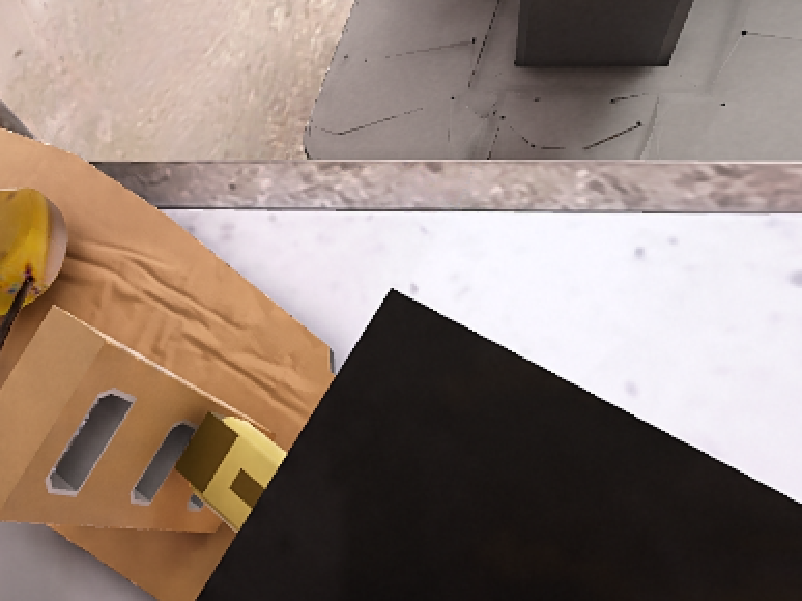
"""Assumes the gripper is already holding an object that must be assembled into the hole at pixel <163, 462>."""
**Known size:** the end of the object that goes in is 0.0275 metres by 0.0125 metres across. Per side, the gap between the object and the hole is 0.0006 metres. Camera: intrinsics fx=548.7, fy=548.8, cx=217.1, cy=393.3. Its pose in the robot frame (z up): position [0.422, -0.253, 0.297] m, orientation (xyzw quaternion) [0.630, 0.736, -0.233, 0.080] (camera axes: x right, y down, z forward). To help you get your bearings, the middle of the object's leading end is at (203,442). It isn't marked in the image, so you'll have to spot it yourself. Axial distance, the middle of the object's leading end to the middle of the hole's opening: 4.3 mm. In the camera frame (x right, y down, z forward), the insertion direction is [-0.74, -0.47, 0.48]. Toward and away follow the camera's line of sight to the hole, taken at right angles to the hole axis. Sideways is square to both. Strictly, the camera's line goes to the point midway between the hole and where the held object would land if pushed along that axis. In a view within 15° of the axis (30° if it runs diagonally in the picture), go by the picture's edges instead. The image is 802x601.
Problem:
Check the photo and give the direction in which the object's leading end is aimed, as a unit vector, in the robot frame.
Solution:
[-0.45, -0.88, -0.15]

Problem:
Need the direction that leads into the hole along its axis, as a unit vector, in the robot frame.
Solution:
[-0.40, -0.92, 0.00]

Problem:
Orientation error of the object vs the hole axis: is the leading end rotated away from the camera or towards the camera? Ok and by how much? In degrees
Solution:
8° away

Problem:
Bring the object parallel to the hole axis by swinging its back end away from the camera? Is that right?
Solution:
Yes

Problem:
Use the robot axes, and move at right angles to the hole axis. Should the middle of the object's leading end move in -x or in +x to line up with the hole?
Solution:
+x

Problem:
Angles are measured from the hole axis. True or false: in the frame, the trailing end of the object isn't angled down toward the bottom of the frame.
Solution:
False

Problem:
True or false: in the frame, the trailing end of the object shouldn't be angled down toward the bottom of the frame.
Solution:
True

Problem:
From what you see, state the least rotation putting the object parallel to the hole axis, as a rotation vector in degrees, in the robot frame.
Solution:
[-8, 4, 4]

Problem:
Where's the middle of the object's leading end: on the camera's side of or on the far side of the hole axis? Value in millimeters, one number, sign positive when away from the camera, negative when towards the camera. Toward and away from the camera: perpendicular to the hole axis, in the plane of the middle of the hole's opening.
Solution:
6.0

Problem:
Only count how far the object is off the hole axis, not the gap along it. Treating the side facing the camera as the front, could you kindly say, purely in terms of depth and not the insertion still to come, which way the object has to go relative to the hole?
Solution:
Toward the front

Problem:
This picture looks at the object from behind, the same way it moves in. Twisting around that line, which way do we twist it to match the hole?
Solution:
Clockwise.

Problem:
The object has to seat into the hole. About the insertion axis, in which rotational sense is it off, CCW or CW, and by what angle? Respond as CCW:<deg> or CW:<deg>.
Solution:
CCW:7

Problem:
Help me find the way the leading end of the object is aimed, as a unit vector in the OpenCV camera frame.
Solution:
[-0.63, -0.48, 0.61]

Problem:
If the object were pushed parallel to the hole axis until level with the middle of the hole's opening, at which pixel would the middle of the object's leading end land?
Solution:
(193,435)
